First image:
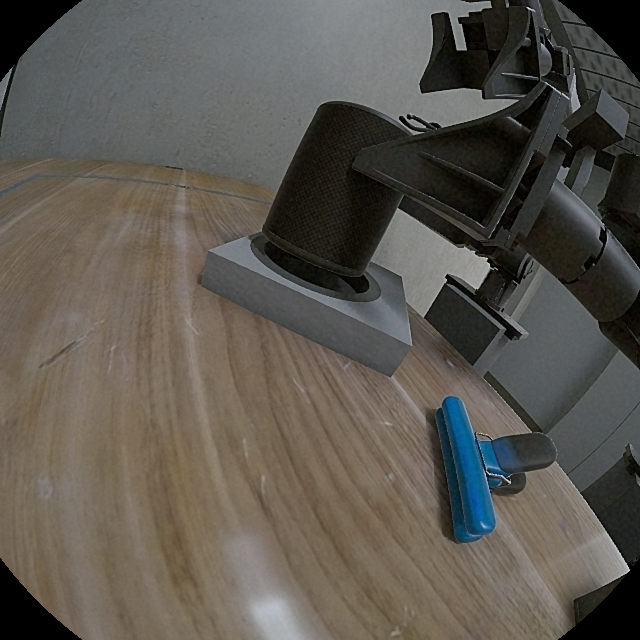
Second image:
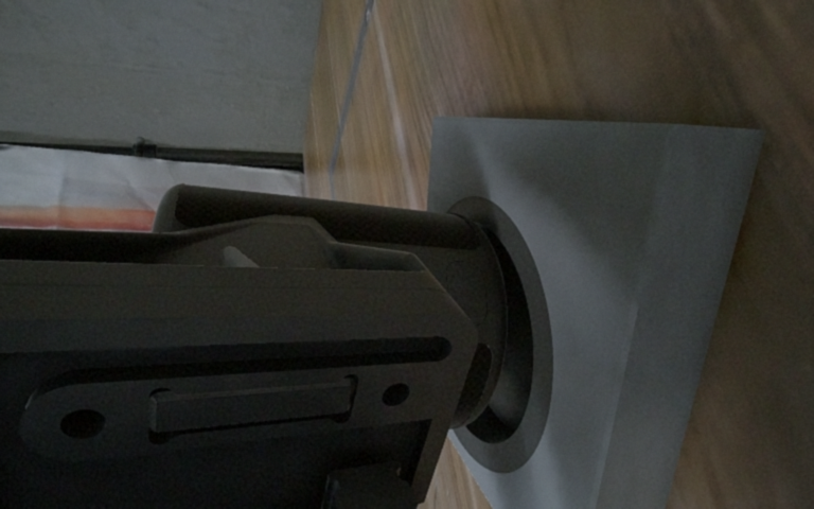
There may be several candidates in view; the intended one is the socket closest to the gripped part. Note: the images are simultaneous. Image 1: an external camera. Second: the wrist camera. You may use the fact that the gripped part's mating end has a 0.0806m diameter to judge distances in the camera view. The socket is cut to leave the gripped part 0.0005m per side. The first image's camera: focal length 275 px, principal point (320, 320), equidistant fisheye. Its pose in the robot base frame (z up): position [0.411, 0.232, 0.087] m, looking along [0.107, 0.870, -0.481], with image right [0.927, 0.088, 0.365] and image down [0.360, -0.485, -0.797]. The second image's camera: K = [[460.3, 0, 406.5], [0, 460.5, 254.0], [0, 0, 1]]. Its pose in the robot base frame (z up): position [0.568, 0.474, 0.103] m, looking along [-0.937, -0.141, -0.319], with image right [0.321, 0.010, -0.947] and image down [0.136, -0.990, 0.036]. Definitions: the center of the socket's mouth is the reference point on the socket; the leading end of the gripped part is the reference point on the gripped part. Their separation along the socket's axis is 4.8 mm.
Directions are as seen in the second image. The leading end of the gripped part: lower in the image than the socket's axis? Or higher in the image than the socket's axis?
Higher
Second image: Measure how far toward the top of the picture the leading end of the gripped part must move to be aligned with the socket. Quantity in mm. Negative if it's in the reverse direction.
-5.0
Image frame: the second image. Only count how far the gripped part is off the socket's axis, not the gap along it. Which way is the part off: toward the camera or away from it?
Away from the camera, 5.5 mm.
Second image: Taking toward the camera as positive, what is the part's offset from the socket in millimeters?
-5.5 mm
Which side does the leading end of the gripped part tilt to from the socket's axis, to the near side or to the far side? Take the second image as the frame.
Far side
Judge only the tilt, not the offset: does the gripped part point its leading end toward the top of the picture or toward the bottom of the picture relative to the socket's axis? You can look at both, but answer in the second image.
Down
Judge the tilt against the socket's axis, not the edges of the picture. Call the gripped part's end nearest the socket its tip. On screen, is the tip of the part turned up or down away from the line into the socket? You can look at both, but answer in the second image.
down
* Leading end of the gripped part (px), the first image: (312, 252)
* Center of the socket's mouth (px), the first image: (318, 263)
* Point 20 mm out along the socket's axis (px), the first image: (328, 238)
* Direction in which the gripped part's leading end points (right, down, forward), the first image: [-0.41, 0.83, 0.38]
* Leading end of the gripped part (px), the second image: (452, 317)
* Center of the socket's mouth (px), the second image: (471, 329)
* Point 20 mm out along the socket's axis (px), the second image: (421, 334)
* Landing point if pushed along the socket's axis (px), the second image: (463, 316)
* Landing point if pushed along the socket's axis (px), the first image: (310, 258)
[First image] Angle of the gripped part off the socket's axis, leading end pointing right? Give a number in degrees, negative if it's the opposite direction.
-2
